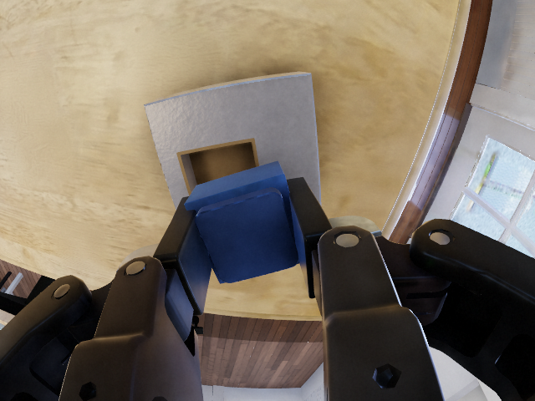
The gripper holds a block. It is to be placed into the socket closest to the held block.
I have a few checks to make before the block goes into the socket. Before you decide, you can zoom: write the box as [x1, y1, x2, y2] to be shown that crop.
[130, 110, 370, 350]
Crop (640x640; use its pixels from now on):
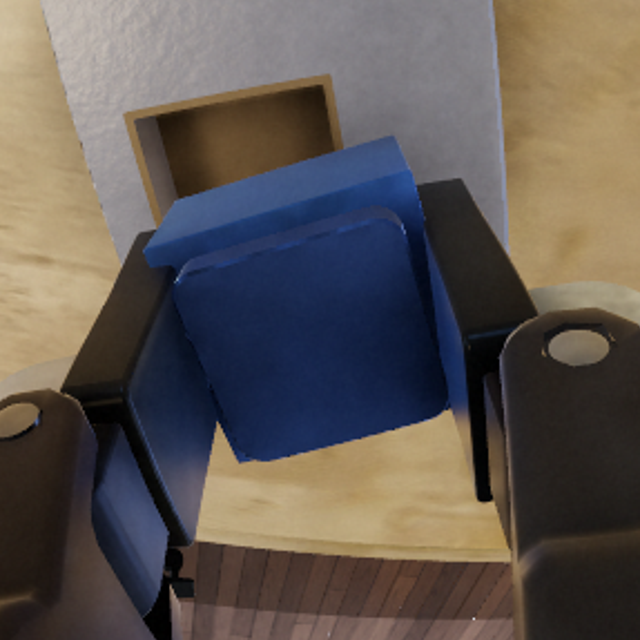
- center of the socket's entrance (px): (246, 188)
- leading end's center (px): (316, 270)
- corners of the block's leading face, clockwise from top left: (174, 200), (394, 133), (449, 333), (250, 388)
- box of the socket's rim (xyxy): [133, 83, 352, 281]
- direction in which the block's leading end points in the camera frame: [-0.06, -0.35, 0.94]
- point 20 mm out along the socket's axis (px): (236, 244)
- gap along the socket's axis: 28 mm
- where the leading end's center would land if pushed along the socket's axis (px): (314, 186)
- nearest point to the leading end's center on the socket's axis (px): (231, 272)
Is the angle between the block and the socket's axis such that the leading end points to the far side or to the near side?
far side
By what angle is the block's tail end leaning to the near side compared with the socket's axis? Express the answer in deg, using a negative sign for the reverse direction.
9
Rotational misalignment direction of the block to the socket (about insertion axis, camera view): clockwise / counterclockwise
counterclockwise
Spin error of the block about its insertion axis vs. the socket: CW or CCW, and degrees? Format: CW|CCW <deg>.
CCW 7
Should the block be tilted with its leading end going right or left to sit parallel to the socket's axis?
left
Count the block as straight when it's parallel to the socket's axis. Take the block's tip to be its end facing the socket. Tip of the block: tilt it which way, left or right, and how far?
2° to the left
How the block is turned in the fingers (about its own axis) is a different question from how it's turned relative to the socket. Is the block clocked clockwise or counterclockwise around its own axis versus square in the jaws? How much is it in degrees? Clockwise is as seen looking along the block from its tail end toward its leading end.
7° counterclockwise
